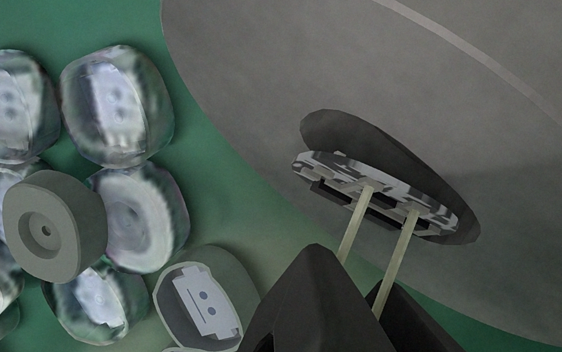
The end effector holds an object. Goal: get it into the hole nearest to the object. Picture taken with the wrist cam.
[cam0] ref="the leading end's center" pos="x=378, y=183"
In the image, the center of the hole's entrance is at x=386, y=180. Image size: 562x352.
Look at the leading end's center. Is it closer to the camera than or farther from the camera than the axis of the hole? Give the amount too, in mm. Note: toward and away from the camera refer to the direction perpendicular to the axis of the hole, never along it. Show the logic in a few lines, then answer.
Leading end at x=378, y=183, hole at x=386, y=180
Gap along the axis ≈ 1.8 mm
Pushed straight in, it lands at x=384, y=174
Its miss has a component of 4.1 px closer to the camera
Scale that way ≈ 2.41 px/mm
Offset = 4.1 / 2.41 = 1.7 mm
Answer: Closer, 1.7 mm

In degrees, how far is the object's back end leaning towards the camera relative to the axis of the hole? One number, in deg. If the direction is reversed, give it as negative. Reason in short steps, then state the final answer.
Leading end at x=378, y=183
10 mm back along its center line: x=353, y=245
If it were straight, that would be at x=341, y=237
The difference has a component of 1.7 px farther from the camera
At about 1.92 px/mm, that's 1.7 / 1.92 = 0.9 mm
Its back end leans asin(0.9 / 10) = 5° that way, so its leading end points closer to the camera
Answer: -5

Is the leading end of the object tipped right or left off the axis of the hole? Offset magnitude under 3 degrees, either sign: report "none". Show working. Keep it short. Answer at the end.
Leading end at x=378, y=183
10 mm back along its center line: x=353, y=245
If it were straight, that would be at x=341, y=237
The difference has a component of 14.9 px right
At about 6.95 px/mm, that's 14.9 / 6.95 = 2.1 mm
Its back end leans asin(2.1 / 10) = 12° that way, so its leading end points left
Answer: Left

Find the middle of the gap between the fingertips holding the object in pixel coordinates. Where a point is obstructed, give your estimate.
x=329, y=294

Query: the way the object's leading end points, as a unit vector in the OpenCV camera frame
[0.38, -0.87, 0.31]

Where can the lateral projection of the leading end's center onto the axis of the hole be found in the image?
x=380, y=189
